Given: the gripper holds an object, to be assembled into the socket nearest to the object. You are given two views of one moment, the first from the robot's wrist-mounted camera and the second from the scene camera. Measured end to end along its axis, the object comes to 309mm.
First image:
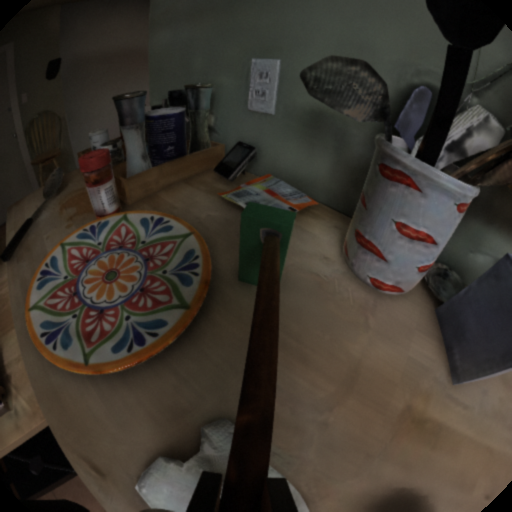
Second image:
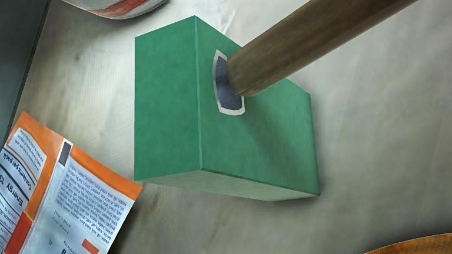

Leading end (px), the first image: [271, 241]
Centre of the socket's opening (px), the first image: [270, 237]
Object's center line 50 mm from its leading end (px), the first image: [269, 271]
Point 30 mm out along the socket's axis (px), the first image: [261, 257]
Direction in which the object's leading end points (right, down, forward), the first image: [0.09, -0.53, 0.84]
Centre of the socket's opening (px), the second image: [228, 85]
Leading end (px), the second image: [239, 79]
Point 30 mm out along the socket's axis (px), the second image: [313, 63]
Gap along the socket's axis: 2.7 mm
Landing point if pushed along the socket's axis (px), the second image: [232, 81]
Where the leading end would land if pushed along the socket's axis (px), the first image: [272, 239]
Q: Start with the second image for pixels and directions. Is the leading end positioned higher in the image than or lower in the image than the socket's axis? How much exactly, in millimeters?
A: Higher, 1.0 mm
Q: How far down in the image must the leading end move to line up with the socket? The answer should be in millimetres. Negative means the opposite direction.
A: 1.0
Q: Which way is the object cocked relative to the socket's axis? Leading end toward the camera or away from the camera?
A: Away
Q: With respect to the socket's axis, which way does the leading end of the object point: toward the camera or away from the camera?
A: Away
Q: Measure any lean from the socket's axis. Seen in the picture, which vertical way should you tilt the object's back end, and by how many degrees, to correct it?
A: Down, 14°
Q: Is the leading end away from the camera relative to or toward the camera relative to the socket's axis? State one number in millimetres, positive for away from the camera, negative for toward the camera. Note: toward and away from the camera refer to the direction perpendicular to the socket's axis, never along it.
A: 2.9
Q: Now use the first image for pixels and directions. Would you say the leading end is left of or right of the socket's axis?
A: Right
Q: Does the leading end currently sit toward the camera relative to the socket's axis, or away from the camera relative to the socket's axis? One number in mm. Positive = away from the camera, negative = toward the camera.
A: 1.8
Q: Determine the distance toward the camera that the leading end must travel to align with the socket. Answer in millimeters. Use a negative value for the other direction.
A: 1.8
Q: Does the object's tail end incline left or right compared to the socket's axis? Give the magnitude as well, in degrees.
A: Right, 8 degrees
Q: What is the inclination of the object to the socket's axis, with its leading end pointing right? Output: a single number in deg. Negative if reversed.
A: -8
